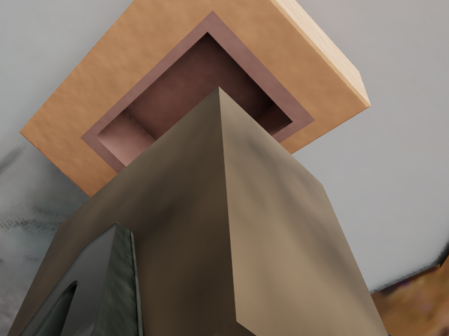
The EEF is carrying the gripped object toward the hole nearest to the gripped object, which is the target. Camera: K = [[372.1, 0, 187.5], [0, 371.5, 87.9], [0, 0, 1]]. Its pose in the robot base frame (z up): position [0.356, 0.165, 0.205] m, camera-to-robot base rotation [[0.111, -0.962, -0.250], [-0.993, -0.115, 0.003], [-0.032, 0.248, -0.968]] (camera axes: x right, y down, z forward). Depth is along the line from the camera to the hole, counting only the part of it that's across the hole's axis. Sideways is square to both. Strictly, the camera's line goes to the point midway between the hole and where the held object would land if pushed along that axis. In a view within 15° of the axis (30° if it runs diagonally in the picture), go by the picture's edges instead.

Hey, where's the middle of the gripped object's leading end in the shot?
(184, 205)
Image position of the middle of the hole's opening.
(184, 130)
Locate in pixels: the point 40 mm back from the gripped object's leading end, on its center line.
(176, 316)
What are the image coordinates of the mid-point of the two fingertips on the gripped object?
(190, 294)
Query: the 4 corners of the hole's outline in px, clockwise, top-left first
(94, 136), (207, 31), (293, 121), (166, 205)
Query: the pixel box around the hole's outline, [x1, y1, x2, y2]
[94, 31, 293, 205]
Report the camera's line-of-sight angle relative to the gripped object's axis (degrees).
42°
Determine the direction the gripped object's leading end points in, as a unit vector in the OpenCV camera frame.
[0.04, -0.42, 0.91]
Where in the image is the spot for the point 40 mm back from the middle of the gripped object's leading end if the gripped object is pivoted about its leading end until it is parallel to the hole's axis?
(141, 312)
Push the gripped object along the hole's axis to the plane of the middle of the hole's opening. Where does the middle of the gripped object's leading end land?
(210, 141)
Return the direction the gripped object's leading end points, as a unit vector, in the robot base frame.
[0.18, 0.01, -0.98]
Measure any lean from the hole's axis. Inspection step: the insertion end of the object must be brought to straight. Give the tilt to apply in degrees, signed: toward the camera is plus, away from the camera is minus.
5°
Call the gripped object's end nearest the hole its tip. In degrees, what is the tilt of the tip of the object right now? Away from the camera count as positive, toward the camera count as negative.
+5°
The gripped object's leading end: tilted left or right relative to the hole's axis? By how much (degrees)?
left, 12°
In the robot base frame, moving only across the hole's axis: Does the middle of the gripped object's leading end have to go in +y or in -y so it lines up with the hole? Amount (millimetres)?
+y, 12.2 mm
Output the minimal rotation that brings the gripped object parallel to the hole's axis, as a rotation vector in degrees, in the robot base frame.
[-13, -2, -2]
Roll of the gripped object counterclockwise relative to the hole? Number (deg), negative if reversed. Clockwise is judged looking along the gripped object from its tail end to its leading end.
-1
